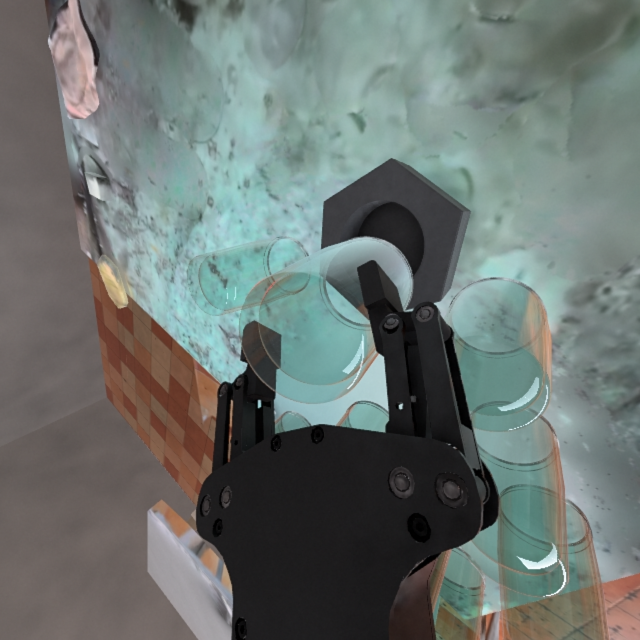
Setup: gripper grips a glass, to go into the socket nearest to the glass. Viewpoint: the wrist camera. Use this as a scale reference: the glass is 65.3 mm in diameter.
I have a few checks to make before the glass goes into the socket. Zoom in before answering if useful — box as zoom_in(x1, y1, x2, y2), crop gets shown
zoom_in(140, 130, 440, 430)
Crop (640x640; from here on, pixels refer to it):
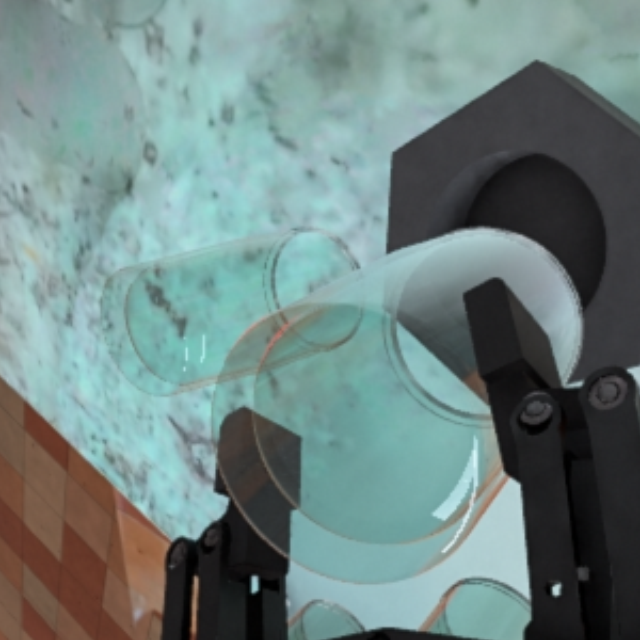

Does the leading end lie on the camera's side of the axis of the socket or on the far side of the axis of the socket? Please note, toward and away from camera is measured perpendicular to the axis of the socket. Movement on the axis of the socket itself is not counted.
far side

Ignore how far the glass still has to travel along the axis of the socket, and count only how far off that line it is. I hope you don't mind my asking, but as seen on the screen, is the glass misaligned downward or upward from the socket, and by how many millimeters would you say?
Downward, 20.5 mm

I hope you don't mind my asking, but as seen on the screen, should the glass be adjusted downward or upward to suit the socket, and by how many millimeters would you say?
Upward, 20.5 mm

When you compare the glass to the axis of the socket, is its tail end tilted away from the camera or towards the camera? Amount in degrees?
towards, 11 deg

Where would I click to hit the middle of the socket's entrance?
[508, 252]

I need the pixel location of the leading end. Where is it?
[481, 328]

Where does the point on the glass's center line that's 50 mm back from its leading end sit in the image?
[437, 366]

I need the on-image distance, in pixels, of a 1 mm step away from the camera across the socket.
2.7

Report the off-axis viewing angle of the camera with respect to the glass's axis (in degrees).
17 deg

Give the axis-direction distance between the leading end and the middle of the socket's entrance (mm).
24.8 mm

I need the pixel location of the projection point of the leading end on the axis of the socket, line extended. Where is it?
[479, 261]

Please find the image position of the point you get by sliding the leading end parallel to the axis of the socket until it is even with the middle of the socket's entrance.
[509, 314]
